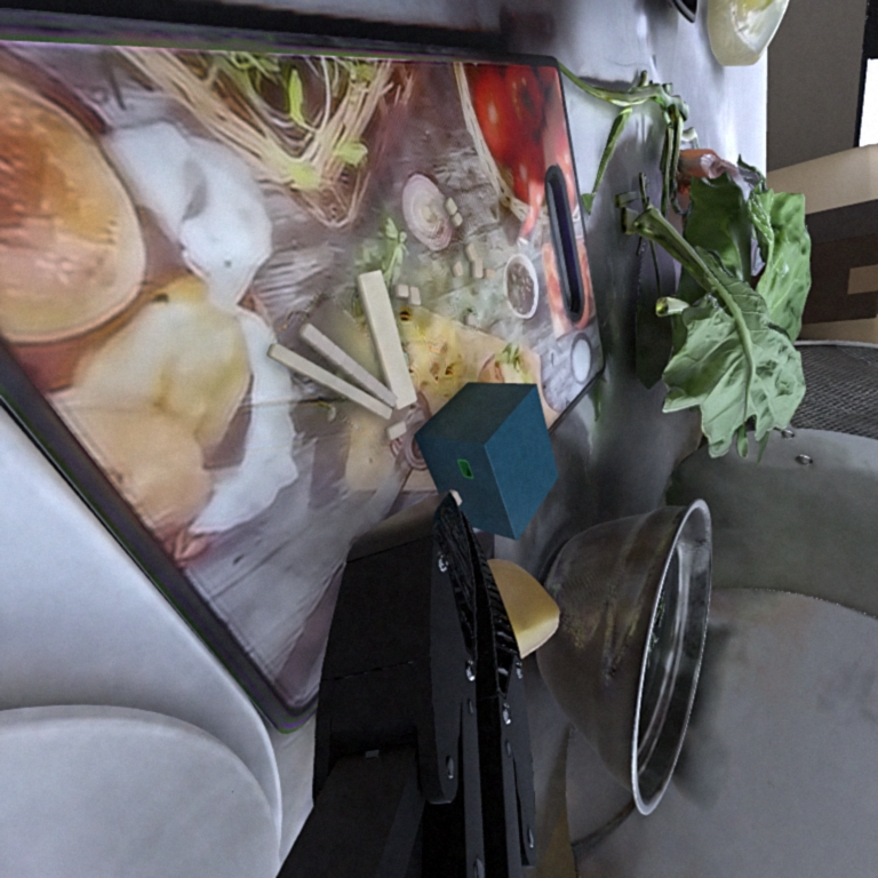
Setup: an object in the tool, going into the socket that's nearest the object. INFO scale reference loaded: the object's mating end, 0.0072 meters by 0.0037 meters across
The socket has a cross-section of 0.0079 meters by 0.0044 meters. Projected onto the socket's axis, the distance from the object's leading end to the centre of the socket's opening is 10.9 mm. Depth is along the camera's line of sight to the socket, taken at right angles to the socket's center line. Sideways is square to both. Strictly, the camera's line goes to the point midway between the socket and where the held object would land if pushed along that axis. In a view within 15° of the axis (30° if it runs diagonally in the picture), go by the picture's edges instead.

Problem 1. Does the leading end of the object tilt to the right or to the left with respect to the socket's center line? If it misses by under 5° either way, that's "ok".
ok
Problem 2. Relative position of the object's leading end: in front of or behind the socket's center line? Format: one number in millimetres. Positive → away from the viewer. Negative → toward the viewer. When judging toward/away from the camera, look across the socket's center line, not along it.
2
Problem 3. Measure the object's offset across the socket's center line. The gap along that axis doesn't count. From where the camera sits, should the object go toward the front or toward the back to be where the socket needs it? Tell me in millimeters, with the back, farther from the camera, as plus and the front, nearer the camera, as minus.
-2 mm
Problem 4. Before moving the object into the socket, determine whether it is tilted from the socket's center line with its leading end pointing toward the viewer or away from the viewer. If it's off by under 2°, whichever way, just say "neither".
toward
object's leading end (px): (456,494)
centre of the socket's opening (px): (465,468)
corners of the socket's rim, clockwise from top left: (458,460), (467,462), (472,477), (464,475)
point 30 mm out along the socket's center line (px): (421,520)
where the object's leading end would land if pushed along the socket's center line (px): (471,477)
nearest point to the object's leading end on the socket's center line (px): (450,486)
